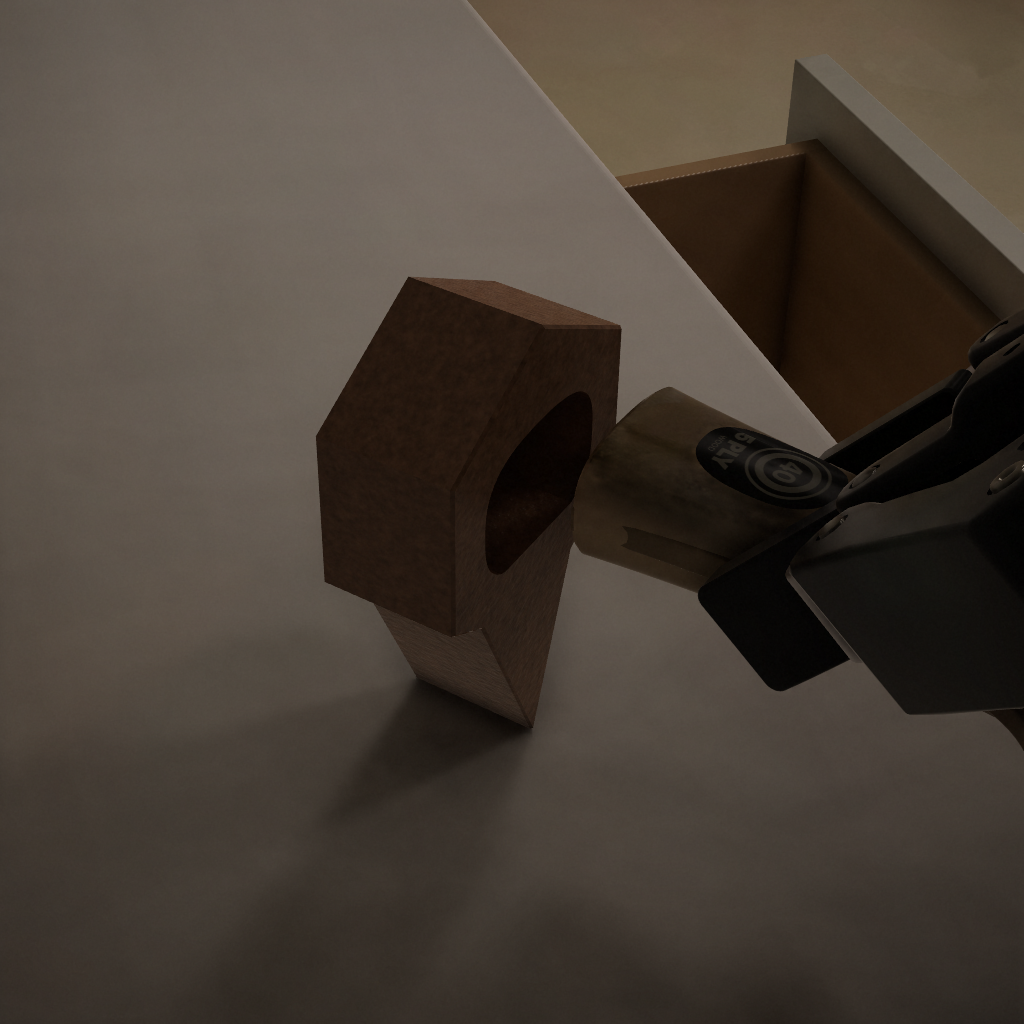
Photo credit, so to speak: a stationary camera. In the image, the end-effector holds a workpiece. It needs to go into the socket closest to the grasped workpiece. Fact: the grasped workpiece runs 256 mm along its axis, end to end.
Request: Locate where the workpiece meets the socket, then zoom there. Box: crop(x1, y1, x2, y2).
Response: crop(390, 250, 760, 620)
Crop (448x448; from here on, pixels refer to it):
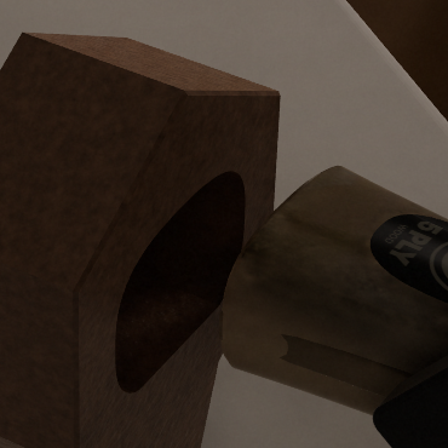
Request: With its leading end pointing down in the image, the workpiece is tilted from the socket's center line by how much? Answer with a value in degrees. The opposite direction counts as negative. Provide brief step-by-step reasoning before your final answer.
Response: Leading end at (279, 259)
20 mm back along its center line: (399, 310)
If it were straight, that would be at (403, 306)
The difference has a component of 5.5 px down in the image
At about 7.11 px/mm, that's 5.5 / 7.11 = 0.8 mm
Its tail end leans asin(0.8 / 20) = 2° that way, so its leading end points up in the image
So: -2
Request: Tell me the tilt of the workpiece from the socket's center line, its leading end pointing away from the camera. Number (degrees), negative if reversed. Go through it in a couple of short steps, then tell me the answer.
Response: Leading end at (279, 259)
20 mm back along its center line: (399, 310)
If it were straight, that would be at (403, 306)
The difference has a component of 2.4 px towards the camera
At about 2.19 px/mm, that's 2.4 / 2.19 = 1.1 mm
Its tail end leans asin(1.1 / 20) = 3° that way, so its leading end points away from the camera
So: 3
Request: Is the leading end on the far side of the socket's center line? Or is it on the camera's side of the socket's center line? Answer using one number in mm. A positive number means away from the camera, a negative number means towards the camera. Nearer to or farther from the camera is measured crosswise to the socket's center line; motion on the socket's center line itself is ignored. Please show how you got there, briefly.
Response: Leading end at (279, 259), socket at (182, 277)
Gap along the axis ≈ 8.5 mm
Pushed straight in, it lands at (228, 239)
Its miss has a component of 29.5 px away from the camera
Scale that way ≈ 2.68 px/mm
Offset = 29.5 / 2.68 = 11.0 mm
So: 11.0
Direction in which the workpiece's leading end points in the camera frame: [-0.81, -0.37, 0.44]
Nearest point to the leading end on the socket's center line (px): (234, 297)
